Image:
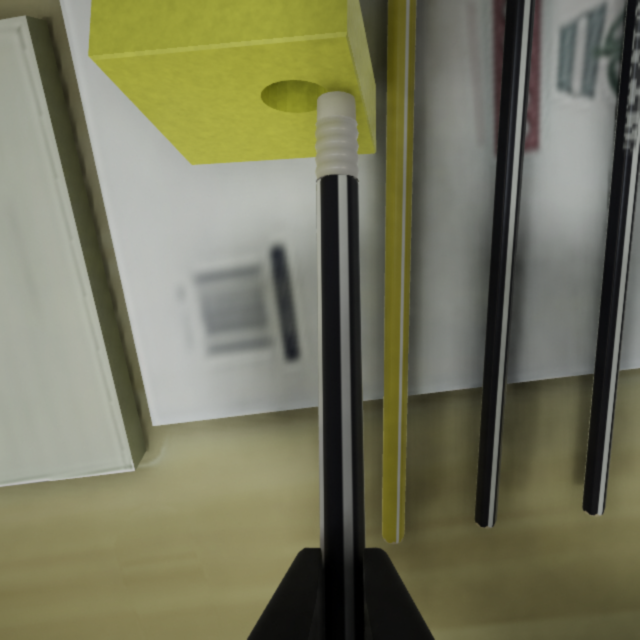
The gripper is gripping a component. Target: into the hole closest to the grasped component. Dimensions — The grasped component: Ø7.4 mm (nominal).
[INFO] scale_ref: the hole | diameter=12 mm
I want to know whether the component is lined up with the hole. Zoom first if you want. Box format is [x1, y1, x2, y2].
[200, 0, 460, 260]
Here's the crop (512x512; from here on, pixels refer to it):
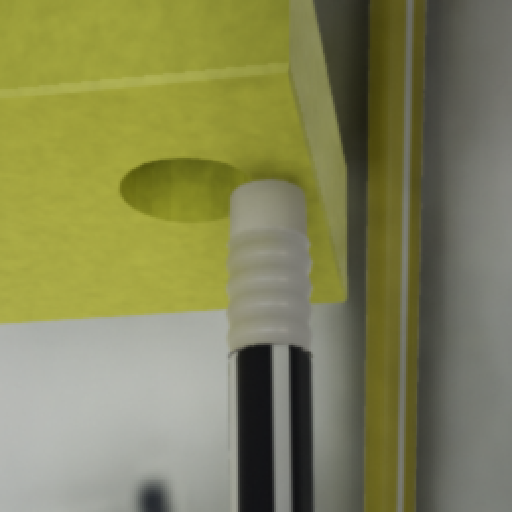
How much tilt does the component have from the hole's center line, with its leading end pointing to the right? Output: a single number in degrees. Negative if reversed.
-1
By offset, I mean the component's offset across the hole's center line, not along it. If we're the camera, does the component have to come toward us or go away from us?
away from us
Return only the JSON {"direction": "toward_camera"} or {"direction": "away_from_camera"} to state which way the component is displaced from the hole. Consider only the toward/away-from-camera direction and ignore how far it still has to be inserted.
{"direction": "toward_camera"}
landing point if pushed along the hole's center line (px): (267, 187)
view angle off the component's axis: 64°
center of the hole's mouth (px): (187, 191)
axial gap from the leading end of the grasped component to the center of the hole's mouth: 0.3 mm
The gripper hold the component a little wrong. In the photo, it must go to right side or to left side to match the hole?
Left side
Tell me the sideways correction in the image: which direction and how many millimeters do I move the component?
Left, 7.0 mm
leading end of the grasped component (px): (267, 191)
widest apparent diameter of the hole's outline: 136 px
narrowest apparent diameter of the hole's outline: 64 px
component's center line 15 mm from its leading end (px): (270, 355)
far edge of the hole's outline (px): (189, 222)
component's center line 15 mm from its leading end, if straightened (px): (267, 354)
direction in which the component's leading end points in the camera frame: [-0.01, -0.99, 0.15]
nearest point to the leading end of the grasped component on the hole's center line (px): (187, 194)
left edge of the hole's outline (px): (119, 190)
